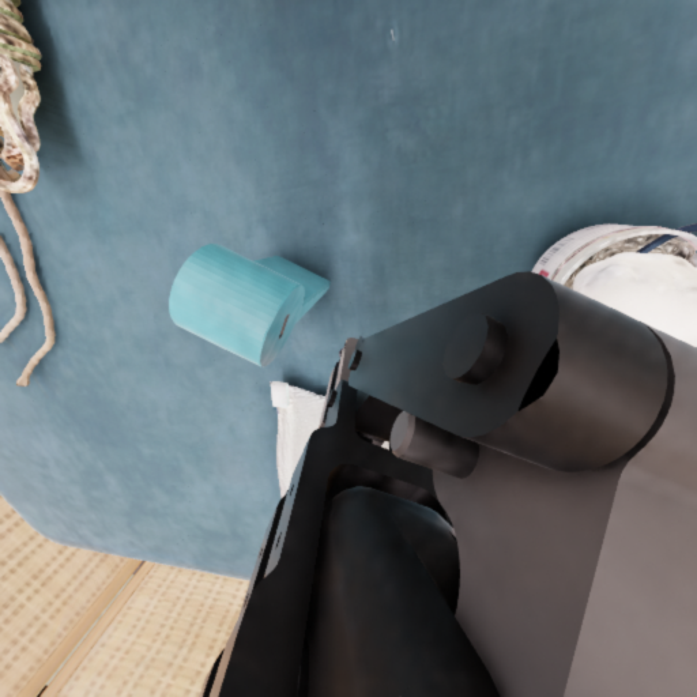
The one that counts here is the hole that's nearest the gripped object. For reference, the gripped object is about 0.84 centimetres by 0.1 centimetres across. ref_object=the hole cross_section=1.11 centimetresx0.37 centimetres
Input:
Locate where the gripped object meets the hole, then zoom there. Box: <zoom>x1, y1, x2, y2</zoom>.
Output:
<zoom>240, 270, 380, 410</zoom>
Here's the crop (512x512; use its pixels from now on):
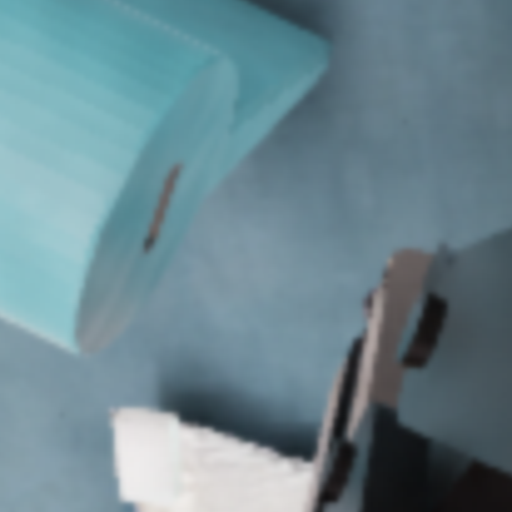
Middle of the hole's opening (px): (161, 209)
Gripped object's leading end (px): (365, 298)
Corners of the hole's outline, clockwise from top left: (169, 173), (182, 162), (155, 242), (142, 254)
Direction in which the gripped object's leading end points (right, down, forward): [-0.90, -0.43, 0.02]
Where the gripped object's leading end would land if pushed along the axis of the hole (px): (177, 206)
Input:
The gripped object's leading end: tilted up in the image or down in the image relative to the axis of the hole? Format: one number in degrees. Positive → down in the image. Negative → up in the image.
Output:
+0.7
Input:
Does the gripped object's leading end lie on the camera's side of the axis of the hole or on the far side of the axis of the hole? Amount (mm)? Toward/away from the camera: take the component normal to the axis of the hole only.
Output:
Can't tell exactly from this view: somewhere between 0.0 mm and 11.0 mm to the far side. A closer look or another angle would help.
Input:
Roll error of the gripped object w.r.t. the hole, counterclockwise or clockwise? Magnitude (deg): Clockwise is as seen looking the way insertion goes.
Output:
Unclear from this view: probably between 4.0° clockwise and 30.0° counterclockwise. I'd look again from closer, or from another side.
